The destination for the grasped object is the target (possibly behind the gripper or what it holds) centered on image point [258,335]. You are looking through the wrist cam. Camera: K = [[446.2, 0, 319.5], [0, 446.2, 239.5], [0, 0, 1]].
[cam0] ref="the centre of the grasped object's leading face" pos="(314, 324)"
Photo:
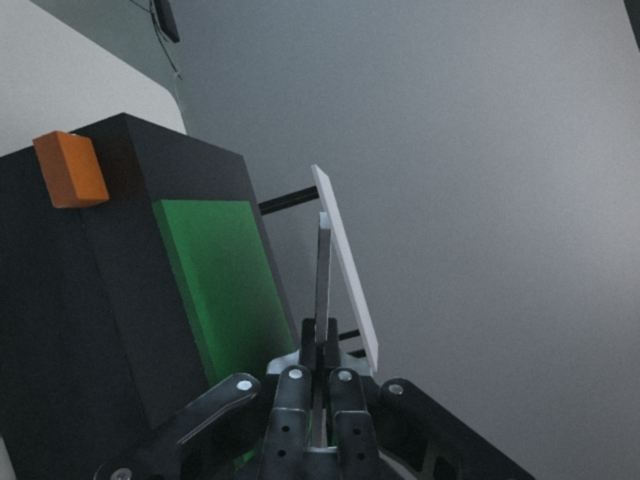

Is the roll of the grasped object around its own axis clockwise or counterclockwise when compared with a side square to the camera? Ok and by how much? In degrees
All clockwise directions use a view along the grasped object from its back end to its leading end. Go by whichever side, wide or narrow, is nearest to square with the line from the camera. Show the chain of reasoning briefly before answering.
Across its leading end, its midline runs from (310, 425) to (319, 218)
Square to the camera, that would run from (310, 438) to (319, 220)
So it's rolled about 18° counterclockwise
=> counterclockwise, 18 degrees
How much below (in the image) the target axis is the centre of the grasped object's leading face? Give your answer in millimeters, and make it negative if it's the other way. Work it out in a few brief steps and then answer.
Leading end at (314, 324), target at (258, 335)
Gap along the axis ≈ 32.9 mm
Pushed straight on, it lands at (260, 339)
Its miss has a component of 4.5 px down in the image
Scale that way ≈ 1.78 px/mm
Offset = 4.5 / 1.78 = 2.5 mm
=> 2.5
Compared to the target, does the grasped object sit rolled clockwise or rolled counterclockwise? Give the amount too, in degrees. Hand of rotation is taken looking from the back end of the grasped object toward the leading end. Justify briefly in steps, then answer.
Across its leading end, its midline runs from (310, 425) to (319, 218)
Matched to the target, that would run from (310, 428) to (319, 217)
So it's rolled about 3° counterclockwise
=> counterclockwise, 3 degrees
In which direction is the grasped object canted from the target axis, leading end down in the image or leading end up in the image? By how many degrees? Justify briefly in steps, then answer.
Leading end at (314, 324)
10 mm back along its center line: (332, 325)
If it were straight, that would be at (331, 320)
The difference has a component of 5.4 px down in the image
At about 1.82 px/mm, that's 5.4 / 1.82 = 3.0 mm
Its back end leans asin(3.0 / 10) = 17° that way, so its leading end points up in the image
=> up, 17 degrees
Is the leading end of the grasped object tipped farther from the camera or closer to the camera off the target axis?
closer
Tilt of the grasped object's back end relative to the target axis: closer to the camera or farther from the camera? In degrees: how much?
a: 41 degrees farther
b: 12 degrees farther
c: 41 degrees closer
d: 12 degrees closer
b
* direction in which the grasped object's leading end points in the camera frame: [-1.00, -0.04, -0.01]
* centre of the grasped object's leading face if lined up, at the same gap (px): (313, 320)
